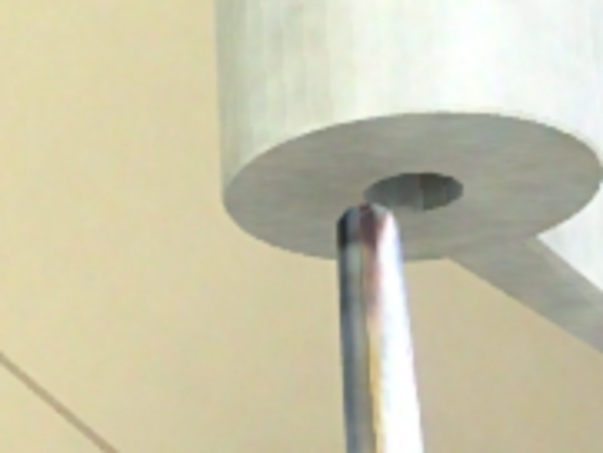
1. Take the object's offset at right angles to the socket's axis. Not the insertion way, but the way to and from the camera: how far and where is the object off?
9 mm too close to the camera
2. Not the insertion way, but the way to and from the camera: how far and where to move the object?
9 mm farther from the camera
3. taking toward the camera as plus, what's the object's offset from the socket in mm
+9 mm
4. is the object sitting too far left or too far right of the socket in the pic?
too far left
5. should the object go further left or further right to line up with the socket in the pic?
further right
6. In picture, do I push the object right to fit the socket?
Yes
